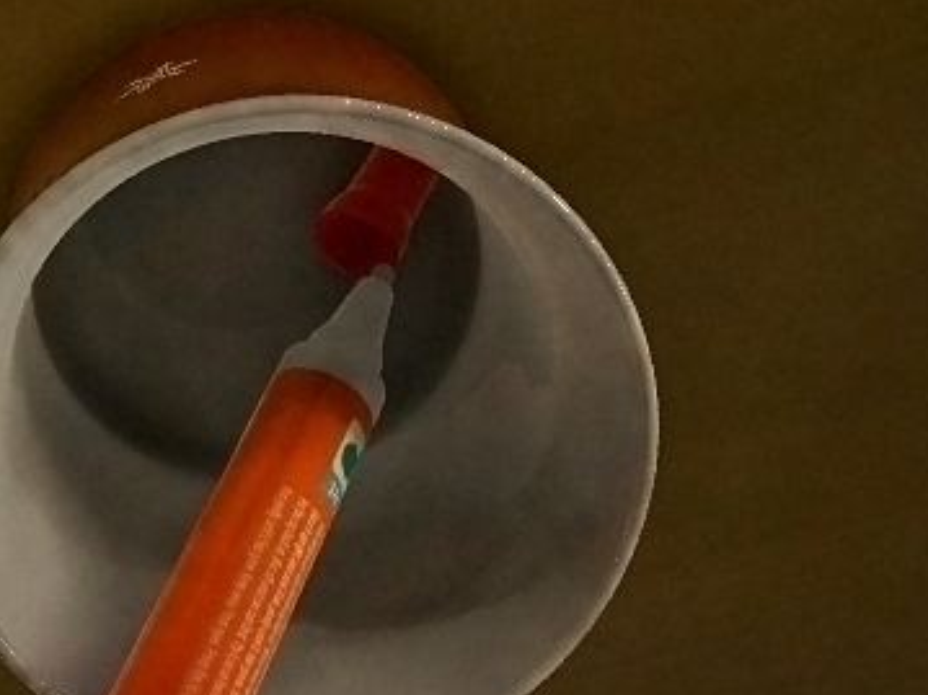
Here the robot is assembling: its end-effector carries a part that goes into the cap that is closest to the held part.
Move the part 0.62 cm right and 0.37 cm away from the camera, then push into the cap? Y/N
No. That move goes the wrong way. Tilt the part's tail end 3.6° left, pivoting on its leading end. Move the part 0.62 cm left and 0.37 cm away from the camera. Then guide it straight in.
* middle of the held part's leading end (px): x=385, y=269
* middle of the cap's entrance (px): x=355, y=245
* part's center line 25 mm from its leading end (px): x=332, y=380
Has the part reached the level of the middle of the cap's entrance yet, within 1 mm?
no
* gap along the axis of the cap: 0.44 cm
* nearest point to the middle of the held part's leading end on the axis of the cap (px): x=345, y=262
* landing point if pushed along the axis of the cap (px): x=395, y=251
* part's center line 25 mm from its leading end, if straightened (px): x=322, y=377
